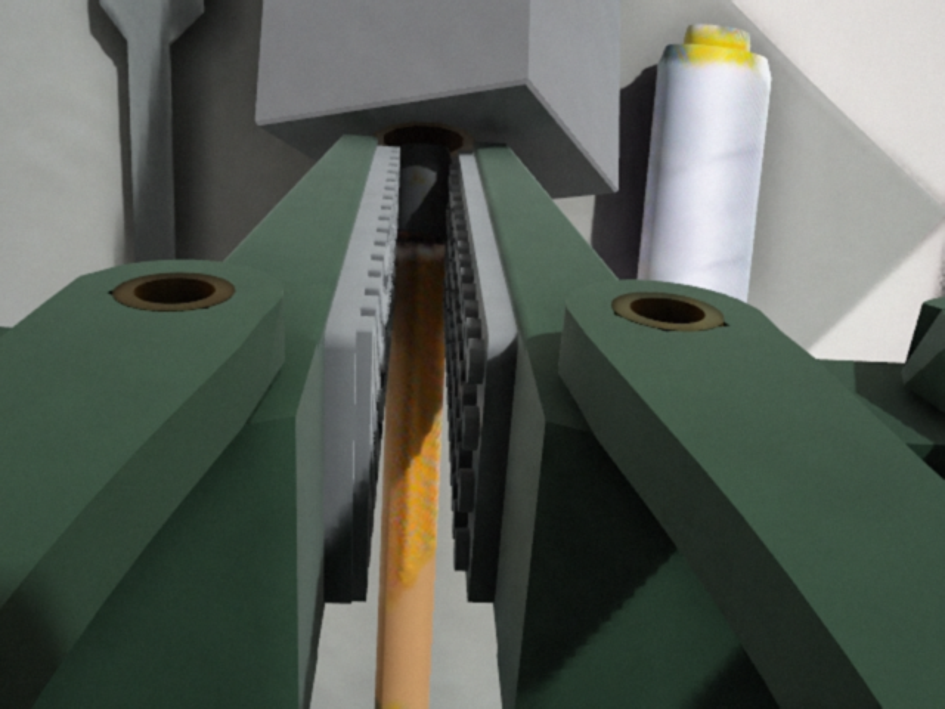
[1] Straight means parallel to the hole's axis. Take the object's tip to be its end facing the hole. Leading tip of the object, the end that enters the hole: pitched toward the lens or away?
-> Toward the lens
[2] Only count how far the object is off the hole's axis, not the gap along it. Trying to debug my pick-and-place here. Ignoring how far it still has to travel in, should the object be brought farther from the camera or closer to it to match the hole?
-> Farther
